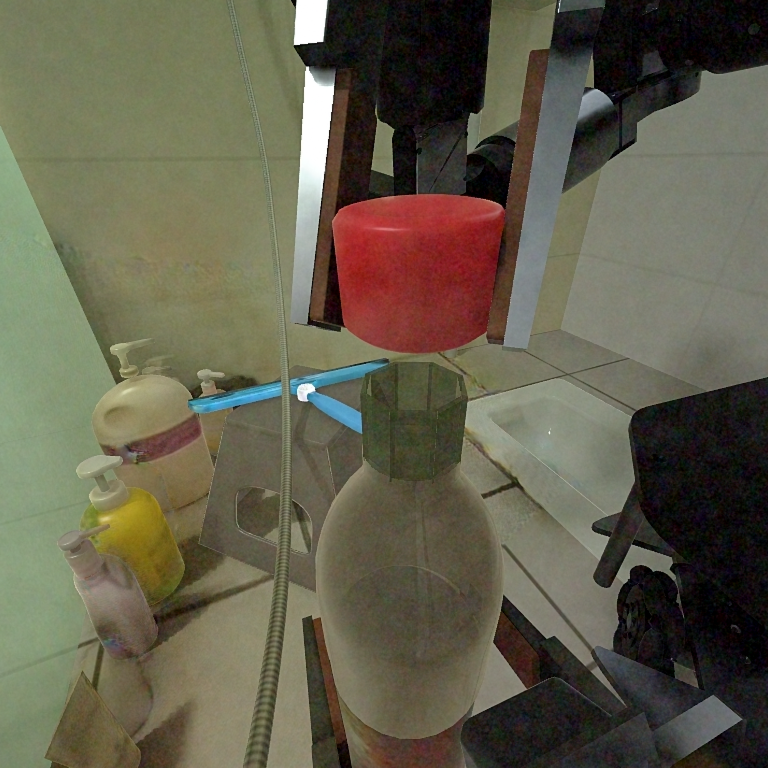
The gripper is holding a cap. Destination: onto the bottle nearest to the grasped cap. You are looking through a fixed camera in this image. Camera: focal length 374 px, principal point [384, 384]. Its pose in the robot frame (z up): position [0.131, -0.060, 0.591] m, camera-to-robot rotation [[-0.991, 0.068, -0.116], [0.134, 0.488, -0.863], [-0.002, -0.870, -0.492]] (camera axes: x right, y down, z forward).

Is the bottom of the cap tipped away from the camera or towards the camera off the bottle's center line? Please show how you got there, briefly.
If it were straight, the cap would be seen about 70° from end-on
It's seen about 65° from end-on
Its rear end leans 70 - 65 = 5° towards the camera, so its bottom points away from the camera
Answer: away
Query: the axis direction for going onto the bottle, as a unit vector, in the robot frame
[0.00, 0.00, -1.00]
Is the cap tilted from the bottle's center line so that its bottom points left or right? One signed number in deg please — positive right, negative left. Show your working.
Bottom at [417, 321]
20 mm back along its center line: [418, 221]
If it were straight, that would be at [421, 220]
The difference has a component of 3.3 px left
At about 5.4 px/mm, that's 3.3 / 5.4 = 0.6 mm
Its rear end leans asin(0.6 / 20) = 2° that way, so its bottom points right
Answer: 2
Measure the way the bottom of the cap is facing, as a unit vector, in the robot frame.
[-0.05, -0.08, -1.00]
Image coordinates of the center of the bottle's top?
[413, 383]
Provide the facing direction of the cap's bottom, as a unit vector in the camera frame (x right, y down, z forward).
[0.04, 0.83, 0.56]
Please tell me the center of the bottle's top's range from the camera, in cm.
8.9 cm
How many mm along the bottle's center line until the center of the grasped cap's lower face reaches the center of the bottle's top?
15.7 mm
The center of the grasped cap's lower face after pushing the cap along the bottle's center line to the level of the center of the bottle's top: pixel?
[414, 385]
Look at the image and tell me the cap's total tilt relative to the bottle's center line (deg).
5°
